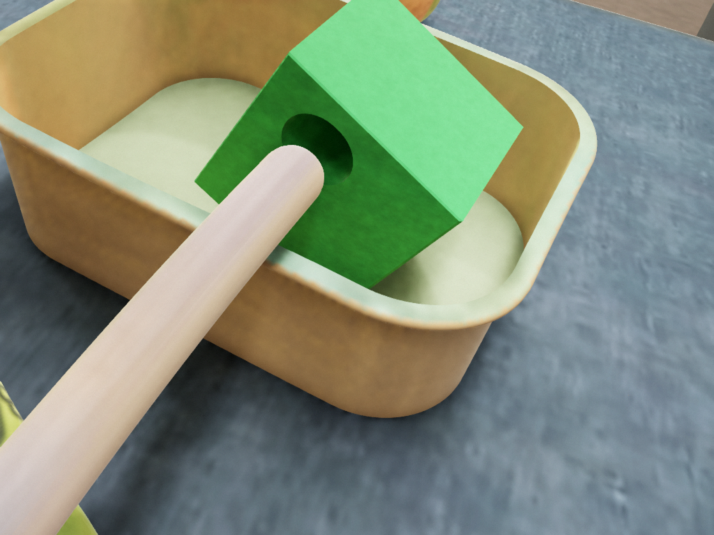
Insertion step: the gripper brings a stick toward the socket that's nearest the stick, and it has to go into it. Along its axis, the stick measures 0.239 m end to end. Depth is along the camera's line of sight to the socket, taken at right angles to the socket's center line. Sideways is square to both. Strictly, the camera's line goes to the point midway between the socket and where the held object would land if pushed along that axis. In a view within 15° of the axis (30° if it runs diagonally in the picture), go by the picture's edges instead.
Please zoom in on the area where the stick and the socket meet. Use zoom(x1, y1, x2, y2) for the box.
zoom(160, 40, 410, 290)
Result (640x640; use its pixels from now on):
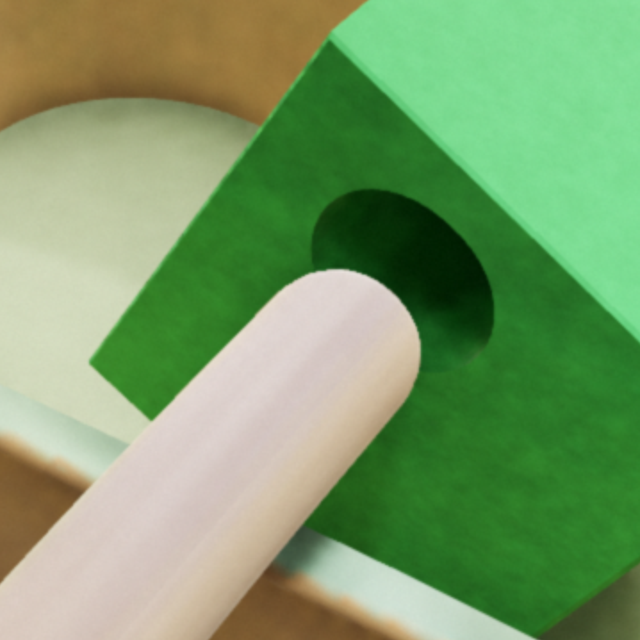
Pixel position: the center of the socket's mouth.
(401, 283)
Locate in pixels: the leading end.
(363, 322)
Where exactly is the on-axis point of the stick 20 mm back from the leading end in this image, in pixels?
(262, 442)
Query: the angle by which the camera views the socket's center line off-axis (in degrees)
45
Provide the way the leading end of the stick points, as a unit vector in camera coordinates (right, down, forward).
[0.39, -0.61, 0.69]
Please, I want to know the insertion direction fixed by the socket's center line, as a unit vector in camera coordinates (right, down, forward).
[0.46, -0.61, 0.65]
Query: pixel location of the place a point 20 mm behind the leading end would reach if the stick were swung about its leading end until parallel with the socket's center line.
(248, 442)
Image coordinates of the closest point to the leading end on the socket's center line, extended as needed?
(341, 345)
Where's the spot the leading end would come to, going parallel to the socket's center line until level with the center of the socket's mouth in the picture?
(423, 260)
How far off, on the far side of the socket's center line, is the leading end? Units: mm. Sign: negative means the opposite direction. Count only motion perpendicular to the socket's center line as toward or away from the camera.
-4.4
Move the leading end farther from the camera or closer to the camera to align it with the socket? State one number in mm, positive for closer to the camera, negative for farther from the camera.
-4.4
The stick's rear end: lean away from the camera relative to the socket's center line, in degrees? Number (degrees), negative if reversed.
-4
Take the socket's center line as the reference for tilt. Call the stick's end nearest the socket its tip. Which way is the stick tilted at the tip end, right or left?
Left
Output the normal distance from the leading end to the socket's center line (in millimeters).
4.4
